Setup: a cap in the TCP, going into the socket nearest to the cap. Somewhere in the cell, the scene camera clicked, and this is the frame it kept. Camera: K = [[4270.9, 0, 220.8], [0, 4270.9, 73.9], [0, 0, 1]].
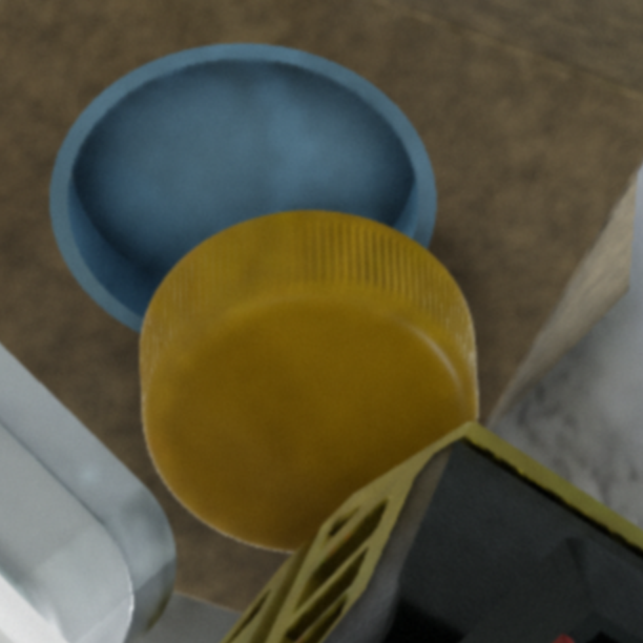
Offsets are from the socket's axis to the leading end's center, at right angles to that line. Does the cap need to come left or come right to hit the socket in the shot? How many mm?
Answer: Left, 5.9 mm
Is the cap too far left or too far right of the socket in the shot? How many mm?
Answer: Right, 5.9 mm
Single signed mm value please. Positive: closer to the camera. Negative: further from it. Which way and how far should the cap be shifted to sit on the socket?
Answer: 4.1
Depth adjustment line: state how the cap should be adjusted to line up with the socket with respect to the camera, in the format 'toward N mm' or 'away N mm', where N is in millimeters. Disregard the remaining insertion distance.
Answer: toward 4.1 mm
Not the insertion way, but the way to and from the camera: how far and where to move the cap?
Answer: 4.1 mm closer to the camera
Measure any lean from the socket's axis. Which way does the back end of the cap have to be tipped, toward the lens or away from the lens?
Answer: Away from the lens
